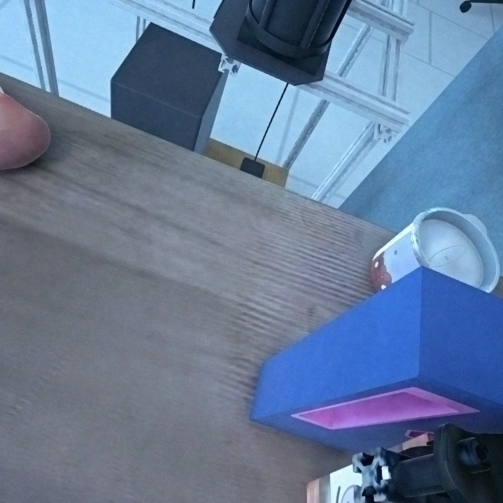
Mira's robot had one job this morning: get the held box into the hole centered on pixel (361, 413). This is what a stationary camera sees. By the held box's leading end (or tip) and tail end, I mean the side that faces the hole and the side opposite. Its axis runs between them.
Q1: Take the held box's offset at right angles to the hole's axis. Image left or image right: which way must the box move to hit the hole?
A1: Image left
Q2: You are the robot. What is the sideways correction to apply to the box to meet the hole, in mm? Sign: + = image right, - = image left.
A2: -6 mm
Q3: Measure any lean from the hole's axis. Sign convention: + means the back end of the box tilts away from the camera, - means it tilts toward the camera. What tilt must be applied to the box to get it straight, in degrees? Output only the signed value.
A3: +11
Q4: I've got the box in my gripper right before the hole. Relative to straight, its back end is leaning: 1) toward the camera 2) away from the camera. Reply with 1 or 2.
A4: 1
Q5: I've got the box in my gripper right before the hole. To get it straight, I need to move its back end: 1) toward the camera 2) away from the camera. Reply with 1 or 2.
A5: 2
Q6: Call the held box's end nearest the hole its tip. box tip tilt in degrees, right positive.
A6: -11
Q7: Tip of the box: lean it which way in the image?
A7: Right
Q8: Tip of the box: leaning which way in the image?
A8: Left
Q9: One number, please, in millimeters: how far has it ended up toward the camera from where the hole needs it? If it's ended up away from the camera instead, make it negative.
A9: -16 mm
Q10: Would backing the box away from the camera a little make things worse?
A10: Yes
